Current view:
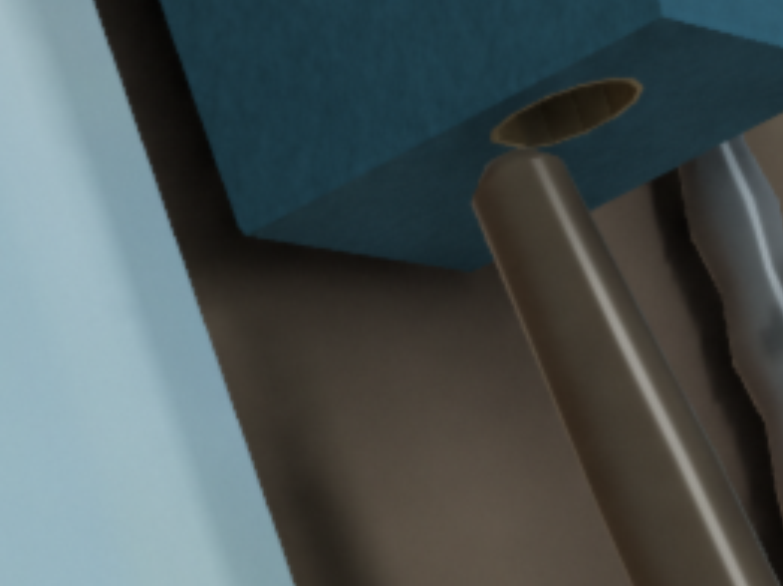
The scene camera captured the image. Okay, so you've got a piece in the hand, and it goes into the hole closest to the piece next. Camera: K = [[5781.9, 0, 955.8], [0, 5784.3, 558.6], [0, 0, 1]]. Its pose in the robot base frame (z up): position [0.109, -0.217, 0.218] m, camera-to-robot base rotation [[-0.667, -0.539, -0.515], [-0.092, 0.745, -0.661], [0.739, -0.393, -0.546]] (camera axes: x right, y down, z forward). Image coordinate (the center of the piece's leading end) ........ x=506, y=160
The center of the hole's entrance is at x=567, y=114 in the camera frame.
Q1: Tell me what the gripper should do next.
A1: Swing the piece's tail end 5 degrees left, pivoting on its leading end. Shift the piece 4 mm right and 9 mm away from the camera. Then guide it straight in.
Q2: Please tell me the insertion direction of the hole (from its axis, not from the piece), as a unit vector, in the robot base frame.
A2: [0.62, -0.79, 0.00]
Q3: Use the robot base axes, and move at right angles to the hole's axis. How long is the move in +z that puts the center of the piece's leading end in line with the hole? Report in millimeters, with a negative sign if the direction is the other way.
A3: -2
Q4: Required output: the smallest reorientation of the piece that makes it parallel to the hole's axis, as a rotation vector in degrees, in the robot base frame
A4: [-4, -3, -1]
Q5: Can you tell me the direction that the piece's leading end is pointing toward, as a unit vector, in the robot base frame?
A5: [0.63, -0.77, -0.08]
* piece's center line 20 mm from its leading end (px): x=645, y=461
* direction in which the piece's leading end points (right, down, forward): [-0.42, -0.88, 0.23]
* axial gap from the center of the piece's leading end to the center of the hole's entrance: 4 mm
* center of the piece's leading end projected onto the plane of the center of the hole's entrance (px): x=484, y=98
